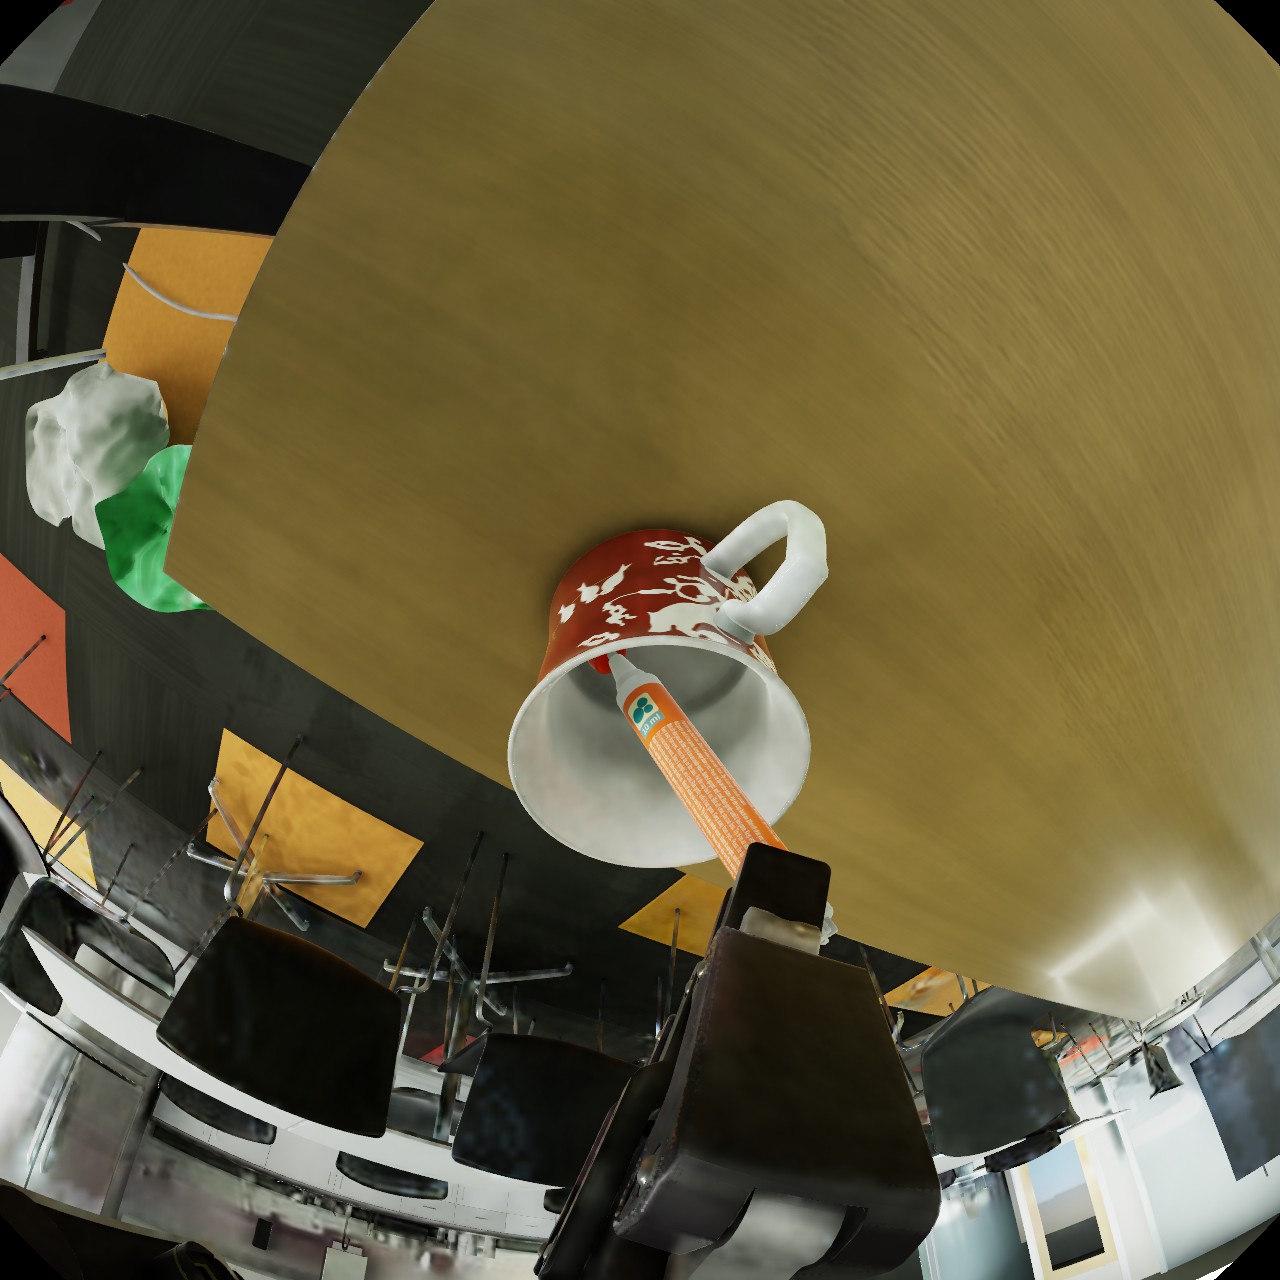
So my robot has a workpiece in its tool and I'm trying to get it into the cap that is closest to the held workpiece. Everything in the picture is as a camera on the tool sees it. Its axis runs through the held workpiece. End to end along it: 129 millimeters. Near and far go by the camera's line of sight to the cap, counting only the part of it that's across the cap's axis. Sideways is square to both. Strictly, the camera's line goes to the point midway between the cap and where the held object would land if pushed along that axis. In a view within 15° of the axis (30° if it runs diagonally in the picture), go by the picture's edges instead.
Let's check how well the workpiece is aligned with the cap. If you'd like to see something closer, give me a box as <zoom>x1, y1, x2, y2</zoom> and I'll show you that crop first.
<zoom>570, 600, 690, 720</zoom>
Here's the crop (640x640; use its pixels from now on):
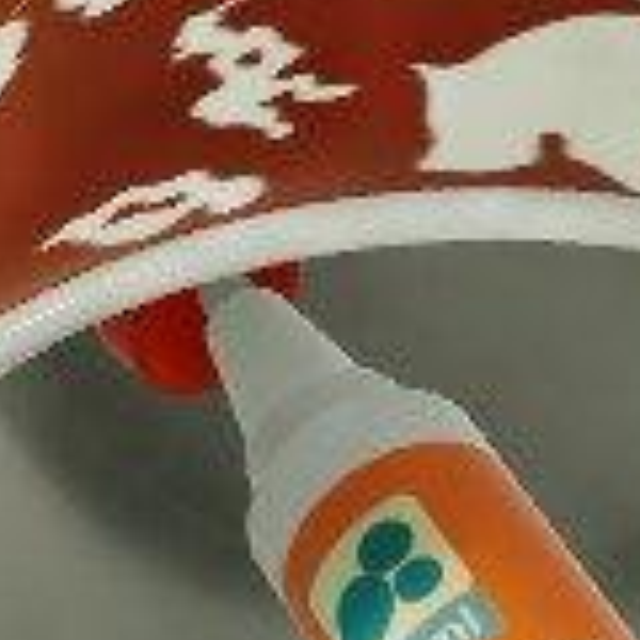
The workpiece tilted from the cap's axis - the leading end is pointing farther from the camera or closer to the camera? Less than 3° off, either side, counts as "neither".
farther
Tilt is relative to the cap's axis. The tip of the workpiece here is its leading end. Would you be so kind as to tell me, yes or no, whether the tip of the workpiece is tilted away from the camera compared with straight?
Yes
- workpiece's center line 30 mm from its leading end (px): [399, 542]
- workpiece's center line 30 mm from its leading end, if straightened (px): [500, 499]
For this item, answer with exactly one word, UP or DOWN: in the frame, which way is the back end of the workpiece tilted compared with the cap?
DOWN
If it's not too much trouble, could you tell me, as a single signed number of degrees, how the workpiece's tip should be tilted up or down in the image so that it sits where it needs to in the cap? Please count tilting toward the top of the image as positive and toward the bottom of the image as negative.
-12°
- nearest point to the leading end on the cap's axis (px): [239, 321]
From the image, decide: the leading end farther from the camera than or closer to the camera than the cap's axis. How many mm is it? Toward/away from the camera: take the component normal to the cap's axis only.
closer, 4.4 mm
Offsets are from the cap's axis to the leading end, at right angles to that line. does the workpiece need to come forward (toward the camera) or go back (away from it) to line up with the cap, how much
back, 4.4 mm
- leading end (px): [218, 283]
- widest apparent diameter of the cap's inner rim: 177 px
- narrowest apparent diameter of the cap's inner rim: 114 px
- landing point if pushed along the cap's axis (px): [196, 266]
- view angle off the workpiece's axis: 42°
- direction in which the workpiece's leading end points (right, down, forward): [-0.42, -0.53, 0.74]
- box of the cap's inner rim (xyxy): [146, 225, 287, 382]
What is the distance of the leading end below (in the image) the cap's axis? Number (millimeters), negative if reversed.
-1.2
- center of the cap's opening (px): [217, 304]
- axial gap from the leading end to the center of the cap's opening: 2.6 mm
